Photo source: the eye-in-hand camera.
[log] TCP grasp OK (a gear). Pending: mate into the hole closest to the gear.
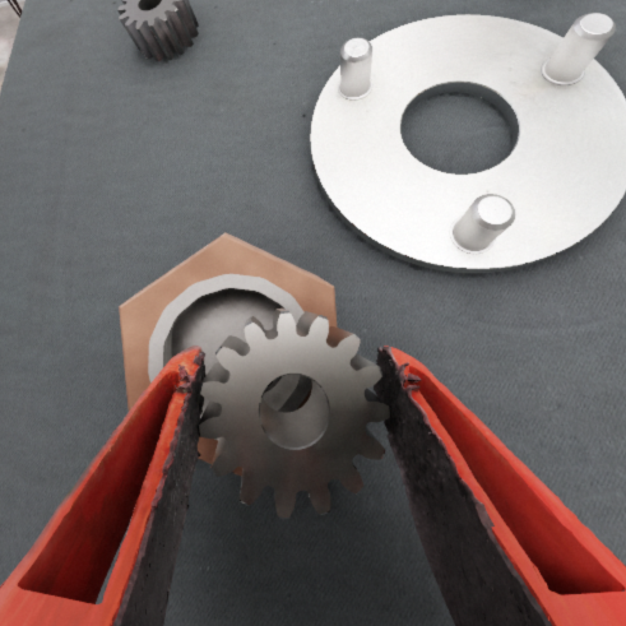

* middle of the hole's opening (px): [234, 358]
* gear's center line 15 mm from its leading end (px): [290, 397]
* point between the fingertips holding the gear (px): [288, 378]
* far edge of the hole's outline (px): [246, 425]
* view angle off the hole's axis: 20°
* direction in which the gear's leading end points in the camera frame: [-0.02, 0.18, 0.98]
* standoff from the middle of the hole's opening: 9 mm
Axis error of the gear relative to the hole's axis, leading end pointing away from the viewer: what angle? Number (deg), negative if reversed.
12
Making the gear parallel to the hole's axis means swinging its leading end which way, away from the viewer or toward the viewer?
toward
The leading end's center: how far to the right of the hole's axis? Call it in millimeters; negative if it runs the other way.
14
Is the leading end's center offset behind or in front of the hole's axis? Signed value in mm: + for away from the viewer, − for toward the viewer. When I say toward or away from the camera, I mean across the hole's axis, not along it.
7
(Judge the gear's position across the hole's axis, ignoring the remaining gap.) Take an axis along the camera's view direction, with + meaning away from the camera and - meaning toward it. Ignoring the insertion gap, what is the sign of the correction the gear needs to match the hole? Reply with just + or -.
-
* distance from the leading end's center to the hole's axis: 15 mm
